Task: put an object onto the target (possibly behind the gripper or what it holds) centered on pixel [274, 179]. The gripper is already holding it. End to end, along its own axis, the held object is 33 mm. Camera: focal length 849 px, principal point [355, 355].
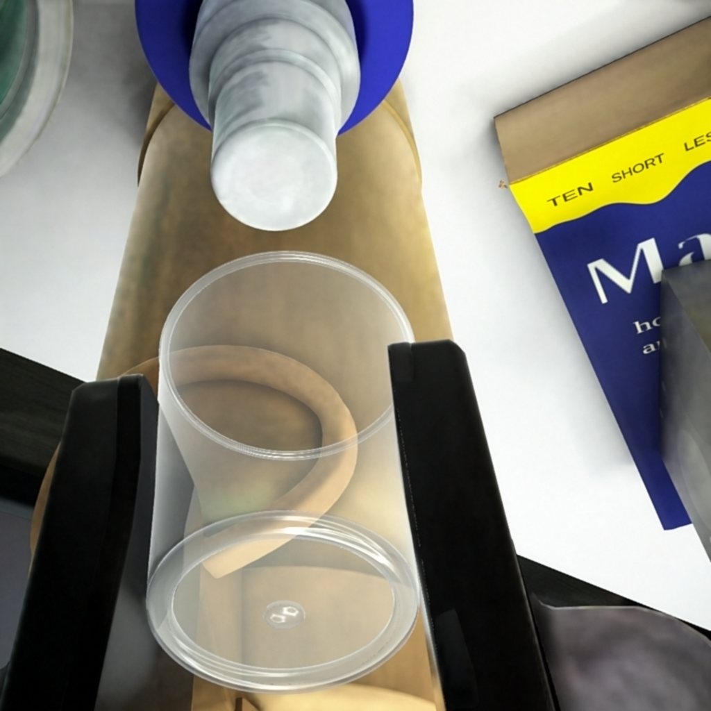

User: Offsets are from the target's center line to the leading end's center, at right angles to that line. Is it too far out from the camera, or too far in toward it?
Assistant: Too far out from the camera, 1.1 mm.
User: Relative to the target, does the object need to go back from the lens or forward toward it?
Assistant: Forward toward the lens, 1.1 mm.
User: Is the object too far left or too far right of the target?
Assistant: right
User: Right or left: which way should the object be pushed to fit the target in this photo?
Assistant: It should be pushed to the left.
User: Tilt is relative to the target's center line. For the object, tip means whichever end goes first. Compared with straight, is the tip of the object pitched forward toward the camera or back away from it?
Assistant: The tip is pitched back away from the camera.
